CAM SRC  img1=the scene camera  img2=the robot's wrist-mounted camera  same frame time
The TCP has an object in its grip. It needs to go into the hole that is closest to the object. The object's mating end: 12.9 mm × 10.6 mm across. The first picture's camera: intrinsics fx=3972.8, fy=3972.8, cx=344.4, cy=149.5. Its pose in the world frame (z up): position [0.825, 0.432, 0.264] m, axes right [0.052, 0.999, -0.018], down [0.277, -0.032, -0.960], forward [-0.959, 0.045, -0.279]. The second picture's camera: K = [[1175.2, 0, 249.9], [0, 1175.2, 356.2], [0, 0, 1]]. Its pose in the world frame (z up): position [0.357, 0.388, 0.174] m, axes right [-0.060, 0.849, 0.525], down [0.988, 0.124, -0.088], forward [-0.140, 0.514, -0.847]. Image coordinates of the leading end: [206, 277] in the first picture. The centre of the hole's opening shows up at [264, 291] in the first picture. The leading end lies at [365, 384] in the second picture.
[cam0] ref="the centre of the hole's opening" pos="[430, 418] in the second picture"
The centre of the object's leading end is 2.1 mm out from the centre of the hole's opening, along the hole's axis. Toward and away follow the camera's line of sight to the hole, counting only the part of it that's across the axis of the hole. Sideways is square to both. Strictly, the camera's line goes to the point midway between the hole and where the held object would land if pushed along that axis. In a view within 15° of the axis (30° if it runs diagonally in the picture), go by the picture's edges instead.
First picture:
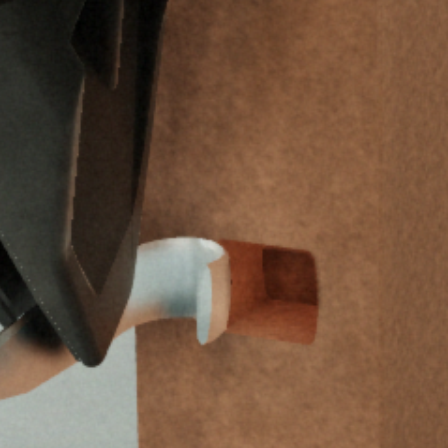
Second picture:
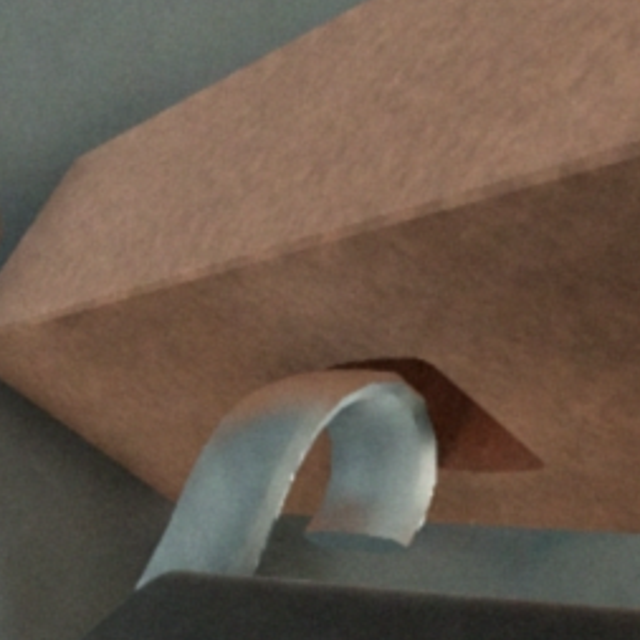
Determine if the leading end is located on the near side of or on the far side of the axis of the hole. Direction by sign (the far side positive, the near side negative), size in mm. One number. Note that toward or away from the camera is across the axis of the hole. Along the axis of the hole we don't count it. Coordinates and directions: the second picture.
-5.2
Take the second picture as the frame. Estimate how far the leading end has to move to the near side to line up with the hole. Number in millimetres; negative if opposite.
-5.2
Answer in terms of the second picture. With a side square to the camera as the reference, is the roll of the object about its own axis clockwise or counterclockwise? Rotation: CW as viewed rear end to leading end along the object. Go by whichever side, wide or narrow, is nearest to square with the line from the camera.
Clockwise
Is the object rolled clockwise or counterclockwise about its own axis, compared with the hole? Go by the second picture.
Clockwise
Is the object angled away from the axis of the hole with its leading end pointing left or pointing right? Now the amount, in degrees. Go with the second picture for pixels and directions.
1° left
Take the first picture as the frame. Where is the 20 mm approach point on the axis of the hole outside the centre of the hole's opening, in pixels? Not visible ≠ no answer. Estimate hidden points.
[191, 339]
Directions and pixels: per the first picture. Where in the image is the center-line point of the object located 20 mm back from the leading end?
[131, 320]
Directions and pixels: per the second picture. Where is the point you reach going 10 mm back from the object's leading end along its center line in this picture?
[305, 508]
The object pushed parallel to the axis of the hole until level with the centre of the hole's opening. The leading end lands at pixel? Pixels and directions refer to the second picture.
[378, 360]
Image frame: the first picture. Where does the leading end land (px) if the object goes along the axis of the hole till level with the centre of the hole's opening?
[213, 272]
